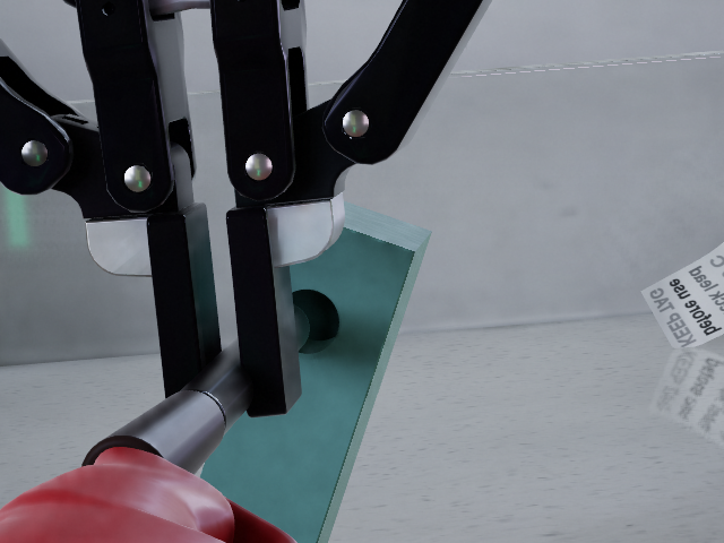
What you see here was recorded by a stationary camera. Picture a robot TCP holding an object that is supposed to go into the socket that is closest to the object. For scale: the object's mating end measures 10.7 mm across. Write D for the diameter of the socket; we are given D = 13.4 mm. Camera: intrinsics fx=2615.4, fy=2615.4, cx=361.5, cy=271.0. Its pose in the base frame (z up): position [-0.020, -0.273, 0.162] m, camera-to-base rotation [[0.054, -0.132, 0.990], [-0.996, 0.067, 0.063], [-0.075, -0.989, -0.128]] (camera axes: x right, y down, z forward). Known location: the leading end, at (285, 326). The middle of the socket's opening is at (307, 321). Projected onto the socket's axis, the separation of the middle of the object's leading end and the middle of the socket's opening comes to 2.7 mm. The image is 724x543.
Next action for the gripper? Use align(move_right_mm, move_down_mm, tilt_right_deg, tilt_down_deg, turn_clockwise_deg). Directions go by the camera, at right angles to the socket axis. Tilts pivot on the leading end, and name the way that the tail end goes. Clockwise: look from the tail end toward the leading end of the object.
align(4.1, -0.7, 0, 0, 0)
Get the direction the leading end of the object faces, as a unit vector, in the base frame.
[1.00, -0.07, -0.01]
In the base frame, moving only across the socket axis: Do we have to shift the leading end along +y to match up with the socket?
No
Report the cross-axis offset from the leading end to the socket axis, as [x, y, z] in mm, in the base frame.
[-0.3, -4.1, 0.4]
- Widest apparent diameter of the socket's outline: 65 px
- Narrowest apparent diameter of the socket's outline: 63 px
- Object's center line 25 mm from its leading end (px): (266, 345)
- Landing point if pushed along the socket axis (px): (287, 324)
